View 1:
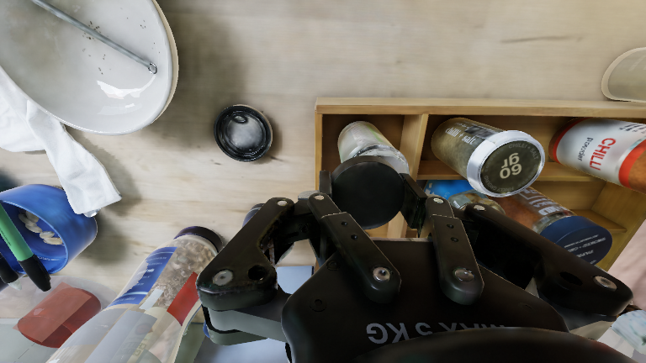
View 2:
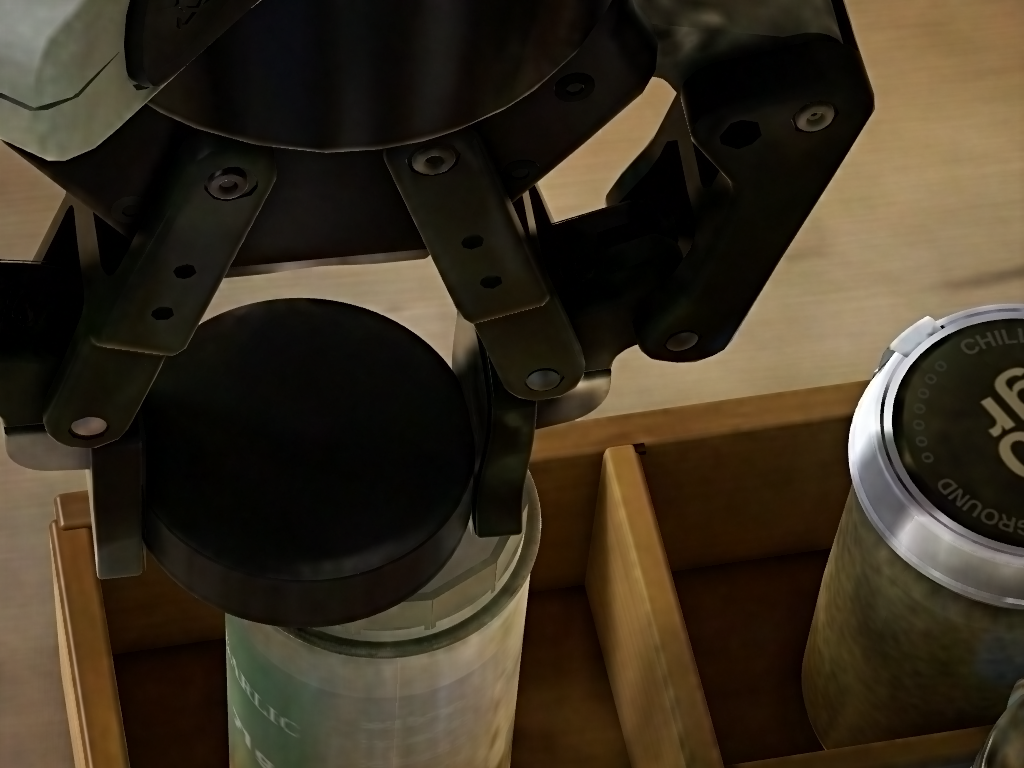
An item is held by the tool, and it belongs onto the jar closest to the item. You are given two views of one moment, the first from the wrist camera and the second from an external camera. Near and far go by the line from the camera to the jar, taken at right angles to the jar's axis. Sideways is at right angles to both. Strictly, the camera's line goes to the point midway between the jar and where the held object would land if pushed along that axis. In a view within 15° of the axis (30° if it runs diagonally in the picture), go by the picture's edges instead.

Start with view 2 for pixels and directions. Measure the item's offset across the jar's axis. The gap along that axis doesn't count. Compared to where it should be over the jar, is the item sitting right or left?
left
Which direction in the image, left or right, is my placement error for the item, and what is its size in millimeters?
Left, 11.4 mm
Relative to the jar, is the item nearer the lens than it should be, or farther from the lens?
Nearer
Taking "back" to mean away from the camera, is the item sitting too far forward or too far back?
too far forward
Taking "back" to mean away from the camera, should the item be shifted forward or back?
back
